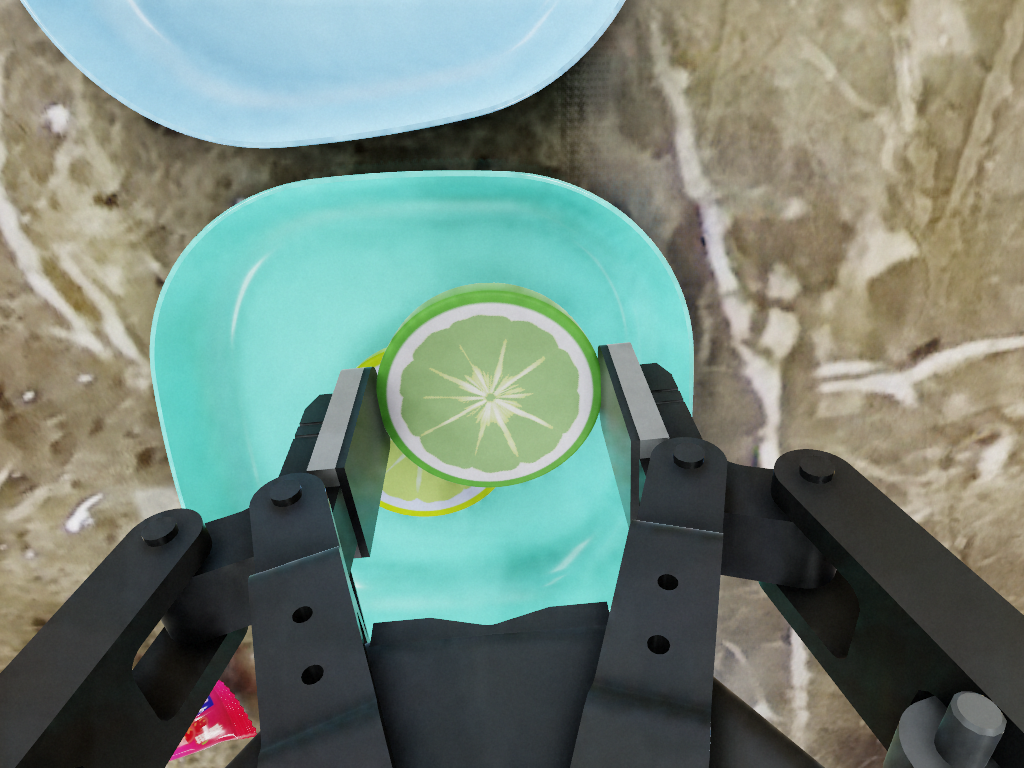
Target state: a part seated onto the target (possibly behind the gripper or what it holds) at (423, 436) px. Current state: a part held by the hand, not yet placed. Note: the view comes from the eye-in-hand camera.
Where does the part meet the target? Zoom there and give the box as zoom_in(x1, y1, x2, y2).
zoom_in(180, 50, 770, 640)
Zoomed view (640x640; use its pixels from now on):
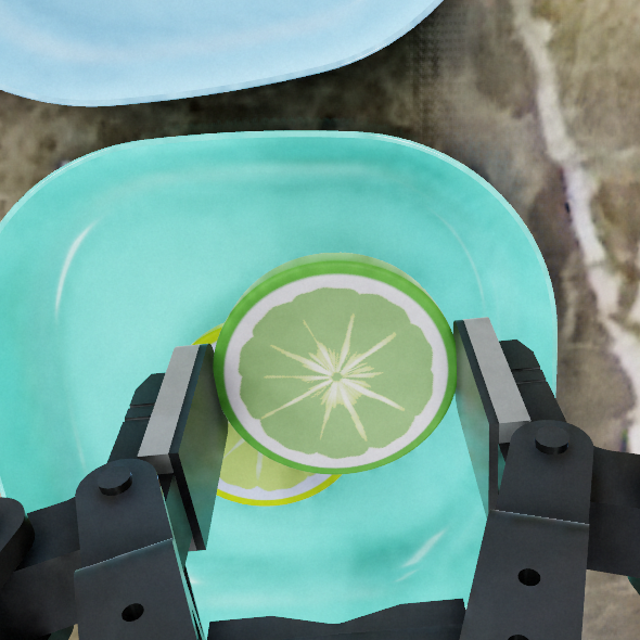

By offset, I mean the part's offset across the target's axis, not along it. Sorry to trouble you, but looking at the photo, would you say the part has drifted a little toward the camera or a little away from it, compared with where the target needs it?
toward

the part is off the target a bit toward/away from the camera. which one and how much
toward, 25.5 mm

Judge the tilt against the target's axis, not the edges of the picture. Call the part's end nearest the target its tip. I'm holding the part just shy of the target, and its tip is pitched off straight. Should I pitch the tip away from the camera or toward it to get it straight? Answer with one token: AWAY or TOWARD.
AWAY

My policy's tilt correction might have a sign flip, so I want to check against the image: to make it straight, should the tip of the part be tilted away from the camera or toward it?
The tip should be tilted away from the camera.
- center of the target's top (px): [264, 419]
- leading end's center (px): [335, 358]
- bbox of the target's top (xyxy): [161, 323, 364, 506]
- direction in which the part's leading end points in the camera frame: [-0.05, -0.49, 0.87]
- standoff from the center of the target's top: 20.8 mm
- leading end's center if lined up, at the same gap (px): [258, 459]
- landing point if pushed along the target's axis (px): [333, 327]
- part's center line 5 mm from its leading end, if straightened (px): [336, 366]
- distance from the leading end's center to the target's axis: 30.0 mm
